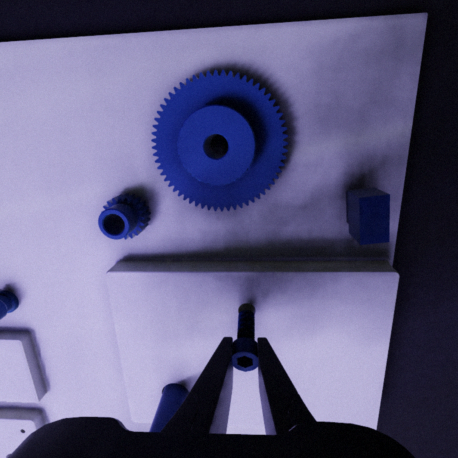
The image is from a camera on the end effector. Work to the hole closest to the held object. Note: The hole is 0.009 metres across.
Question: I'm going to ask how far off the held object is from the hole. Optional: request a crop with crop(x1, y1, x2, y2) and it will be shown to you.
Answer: crop(220, 260, 320, 360)
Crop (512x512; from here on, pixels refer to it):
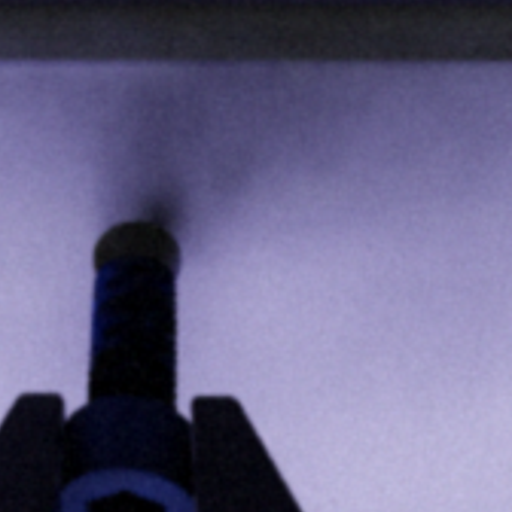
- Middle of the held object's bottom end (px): (134, 281)
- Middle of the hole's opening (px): (137, 260)
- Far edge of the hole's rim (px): (135, 297)
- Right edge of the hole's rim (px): (181, 262)
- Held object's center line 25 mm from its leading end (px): (127, 486)
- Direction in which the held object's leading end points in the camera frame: [0.08, -0.46, 0.89]
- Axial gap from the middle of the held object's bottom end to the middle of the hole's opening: 3.9 mm
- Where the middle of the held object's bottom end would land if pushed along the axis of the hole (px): (135, 260)
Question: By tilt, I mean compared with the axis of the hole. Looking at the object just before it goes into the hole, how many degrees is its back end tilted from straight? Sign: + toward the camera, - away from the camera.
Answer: -9°
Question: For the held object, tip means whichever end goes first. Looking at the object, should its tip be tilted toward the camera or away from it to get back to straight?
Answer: away
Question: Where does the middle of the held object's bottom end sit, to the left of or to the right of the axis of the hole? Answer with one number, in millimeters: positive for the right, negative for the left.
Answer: -0.2
